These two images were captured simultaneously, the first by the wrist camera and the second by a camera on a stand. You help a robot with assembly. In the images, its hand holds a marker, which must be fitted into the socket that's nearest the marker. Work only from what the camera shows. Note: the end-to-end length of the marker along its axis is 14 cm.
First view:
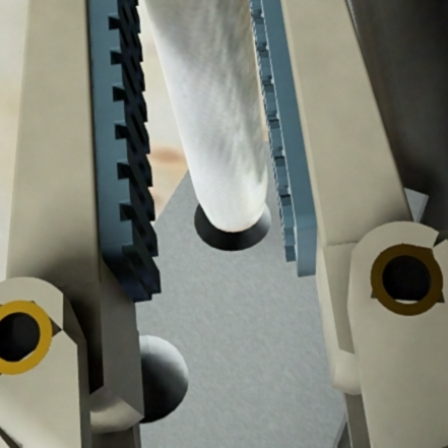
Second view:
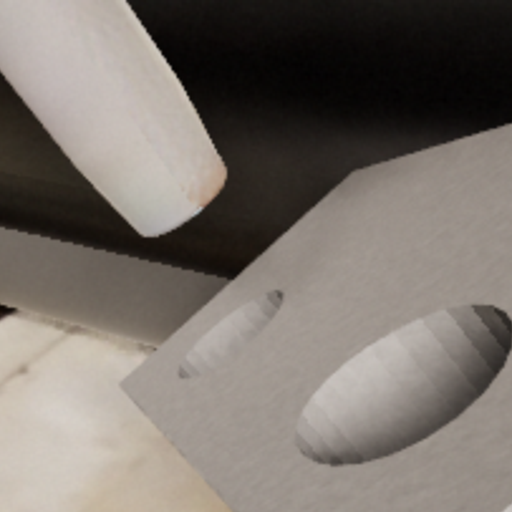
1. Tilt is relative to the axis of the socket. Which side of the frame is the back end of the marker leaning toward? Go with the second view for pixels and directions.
Right
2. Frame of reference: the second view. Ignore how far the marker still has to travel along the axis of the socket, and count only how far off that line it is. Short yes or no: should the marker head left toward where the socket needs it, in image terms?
Yes
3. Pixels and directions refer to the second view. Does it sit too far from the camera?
No.
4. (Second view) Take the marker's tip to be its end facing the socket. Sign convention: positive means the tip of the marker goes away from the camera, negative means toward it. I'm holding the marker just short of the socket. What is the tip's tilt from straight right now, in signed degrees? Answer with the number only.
12
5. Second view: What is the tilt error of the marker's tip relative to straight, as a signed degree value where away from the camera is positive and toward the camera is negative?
+12°
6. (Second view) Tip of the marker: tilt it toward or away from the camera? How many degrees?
Toward, 12°
